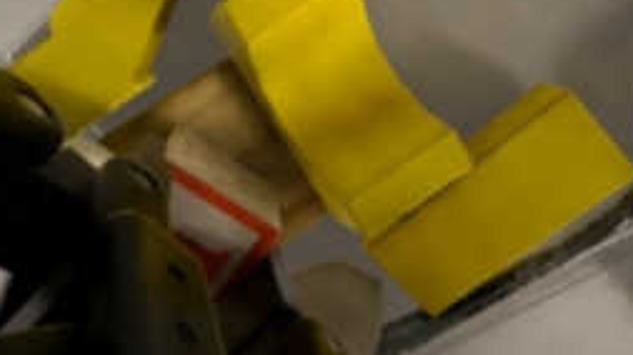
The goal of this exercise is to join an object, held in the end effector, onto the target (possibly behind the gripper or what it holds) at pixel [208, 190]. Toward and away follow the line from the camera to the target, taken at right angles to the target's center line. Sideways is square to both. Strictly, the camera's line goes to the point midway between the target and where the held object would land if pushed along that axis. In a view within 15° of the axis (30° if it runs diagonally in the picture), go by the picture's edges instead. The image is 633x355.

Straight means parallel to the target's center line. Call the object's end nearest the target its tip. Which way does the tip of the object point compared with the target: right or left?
Left

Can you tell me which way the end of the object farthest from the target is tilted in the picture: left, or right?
Right

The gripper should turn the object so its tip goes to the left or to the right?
So the tip goes to the right.

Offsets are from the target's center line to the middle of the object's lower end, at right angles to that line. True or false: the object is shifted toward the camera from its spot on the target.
False

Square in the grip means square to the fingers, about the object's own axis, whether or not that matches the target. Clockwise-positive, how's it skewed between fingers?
-10°

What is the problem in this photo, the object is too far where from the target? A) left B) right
A

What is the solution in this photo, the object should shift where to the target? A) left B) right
B

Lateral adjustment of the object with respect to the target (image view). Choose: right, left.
Right
